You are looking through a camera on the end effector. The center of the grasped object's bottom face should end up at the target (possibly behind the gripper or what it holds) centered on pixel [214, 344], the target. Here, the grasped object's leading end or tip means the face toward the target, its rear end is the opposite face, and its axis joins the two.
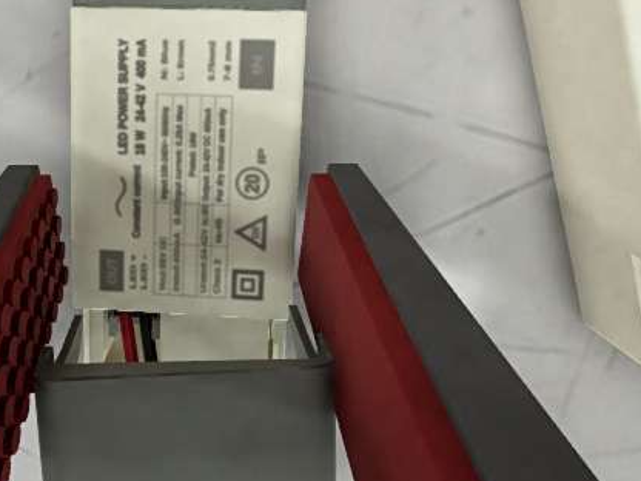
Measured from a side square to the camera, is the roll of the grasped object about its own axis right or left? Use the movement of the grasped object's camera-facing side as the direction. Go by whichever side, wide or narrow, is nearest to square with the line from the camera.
left

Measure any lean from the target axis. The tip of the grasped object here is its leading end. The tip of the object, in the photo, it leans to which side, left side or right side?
left

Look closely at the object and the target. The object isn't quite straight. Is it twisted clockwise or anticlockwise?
anticlockwise

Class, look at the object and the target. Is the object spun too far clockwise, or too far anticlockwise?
anticlockwise

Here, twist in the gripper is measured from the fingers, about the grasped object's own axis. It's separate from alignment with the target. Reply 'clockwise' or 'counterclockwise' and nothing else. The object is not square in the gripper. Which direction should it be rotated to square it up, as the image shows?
clockwise
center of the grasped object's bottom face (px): (188, 373)
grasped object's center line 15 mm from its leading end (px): (188, 440)
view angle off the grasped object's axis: 33 deg
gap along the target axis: 10.1 mm
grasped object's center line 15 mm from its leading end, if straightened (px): (178, 439)
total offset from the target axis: 3.8 mm
